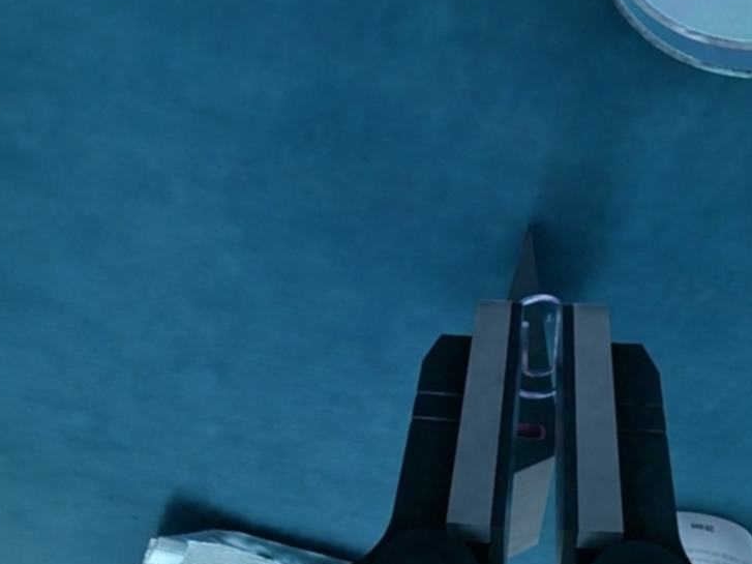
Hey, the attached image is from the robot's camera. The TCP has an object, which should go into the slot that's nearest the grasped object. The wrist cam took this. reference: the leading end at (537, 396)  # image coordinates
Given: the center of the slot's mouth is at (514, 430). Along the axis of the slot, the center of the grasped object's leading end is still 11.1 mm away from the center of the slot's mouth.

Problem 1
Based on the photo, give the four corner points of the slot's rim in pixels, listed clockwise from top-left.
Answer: (488, 421), (542, 426), (541, 438), (487, 433)
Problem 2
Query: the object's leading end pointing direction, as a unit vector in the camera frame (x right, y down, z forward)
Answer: [0.01, 0.68, 0.73]
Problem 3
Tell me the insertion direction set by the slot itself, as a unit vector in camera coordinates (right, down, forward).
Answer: [-0.04, 0.68, 0.73]
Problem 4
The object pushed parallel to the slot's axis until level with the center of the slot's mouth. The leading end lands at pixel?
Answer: (533, 428)
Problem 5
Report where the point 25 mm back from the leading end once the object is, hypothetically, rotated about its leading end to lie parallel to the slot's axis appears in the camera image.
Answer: (550, 311)
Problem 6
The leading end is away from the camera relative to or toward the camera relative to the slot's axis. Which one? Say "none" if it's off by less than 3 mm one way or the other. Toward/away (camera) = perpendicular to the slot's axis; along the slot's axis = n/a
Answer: none
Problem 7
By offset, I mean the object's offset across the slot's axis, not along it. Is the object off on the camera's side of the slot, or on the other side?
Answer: the other side
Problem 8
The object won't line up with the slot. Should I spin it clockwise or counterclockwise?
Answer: Spin it 9° clockwise.
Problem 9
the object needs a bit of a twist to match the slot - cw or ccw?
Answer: cw
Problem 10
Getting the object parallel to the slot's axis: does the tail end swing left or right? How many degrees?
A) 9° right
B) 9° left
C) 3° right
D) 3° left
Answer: C
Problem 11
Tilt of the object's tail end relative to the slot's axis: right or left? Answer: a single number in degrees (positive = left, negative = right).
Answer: +3
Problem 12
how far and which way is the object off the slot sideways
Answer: 3.2 mm right
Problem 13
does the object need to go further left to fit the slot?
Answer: yes
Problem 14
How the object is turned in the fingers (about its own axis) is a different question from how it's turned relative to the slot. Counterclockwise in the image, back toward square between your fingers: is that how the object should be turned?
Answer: No
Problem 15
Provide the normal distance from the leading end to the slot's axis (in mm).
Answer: 3.4 mm
